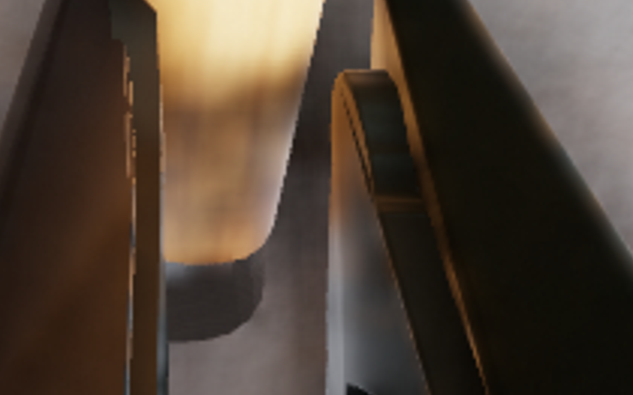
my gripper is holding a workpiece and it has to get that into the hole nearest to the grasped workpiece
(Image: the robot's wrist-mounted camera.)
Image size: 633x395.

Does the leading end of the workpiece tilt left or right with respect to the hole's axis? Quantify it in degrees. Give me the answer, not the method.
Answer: 5° left

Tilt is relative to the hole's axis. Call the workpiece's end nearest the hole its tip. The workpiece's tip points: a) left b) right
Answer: a

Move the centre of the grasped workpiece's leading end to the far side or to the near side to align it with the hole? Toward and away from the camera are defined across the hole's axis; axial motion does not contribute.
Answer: near side
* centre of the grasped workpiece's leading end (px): (199, 203)
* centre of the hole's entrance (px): (181, 262)
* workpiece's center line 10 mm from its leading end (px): (208, 126)
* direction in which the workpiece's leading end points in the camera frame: [0.06, 0.39, 0.92]
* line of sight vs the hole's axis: 19°
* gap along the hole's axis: 0.3 cm
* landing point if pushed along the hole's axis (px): (202, 222)
